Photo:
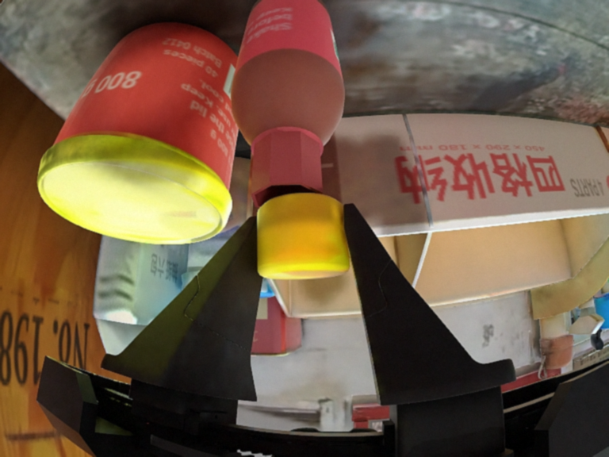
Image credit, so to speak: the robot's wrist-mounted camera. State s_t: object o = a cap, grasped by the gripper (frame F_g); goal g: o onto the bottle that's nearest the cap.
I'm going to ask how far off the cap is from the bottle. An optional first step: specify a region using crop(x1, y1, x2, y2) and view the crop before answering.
crop(200, 140, 370, 310)
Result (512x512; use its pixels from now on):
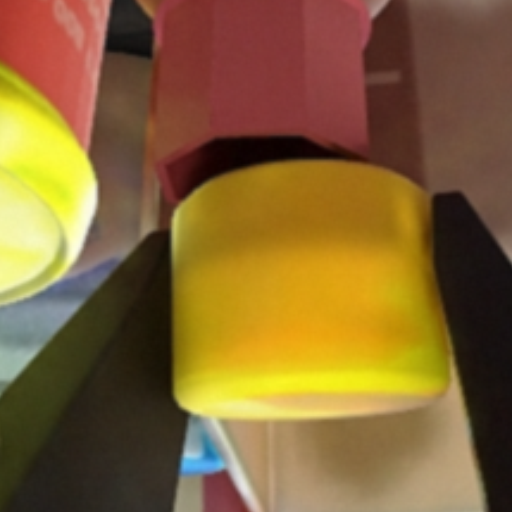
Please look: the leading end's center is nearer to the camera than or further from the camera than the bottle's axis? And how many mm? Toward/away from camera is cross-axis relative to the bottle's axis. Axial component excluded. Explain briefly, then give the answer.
Leading end at (304, 205), bottle at (262, 180)
Gap along the axis ≈ 2.4 mm
Pushed straight on, it lands at (303, 188)
Its miss has a component of 8.6 px further from the camera
Scale that way ≈ 3.28 px/mm
Offset = 8.6 / 3.28 = 2.6 mm
=> Further, 2.6 mm
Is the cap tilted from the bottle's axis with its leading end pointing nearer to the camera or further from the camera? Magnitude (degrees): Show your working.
If it were straight, the cap would be seen about 66° from end-on
It's seen about 70° from end-on
Its back end leans 70 - 66 = 4° further from the camera, so its leading end points nearer to the camera
=> Nearer, 4°
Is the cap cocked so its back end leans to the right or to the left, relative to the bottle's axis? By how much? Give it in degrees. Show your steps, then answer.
Leading end at (304, 205)
20 mm back along its center line: (310, 356)
If it were straight, that would be at (307, 355)
The difference has a component of 3.2 px to the right
At about 8.1 px/mm, that's 3.2 / 8.1 = 0.4 mm
Its back end leans asin(0.4 / 20) = 1° that way, so its leading end points to the left
=> Right, 1°
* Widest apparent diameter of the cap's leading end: 252 px
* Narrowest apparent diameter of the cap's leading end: 90 px
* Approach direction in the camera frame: [-0.03, -0.94, 0.34]
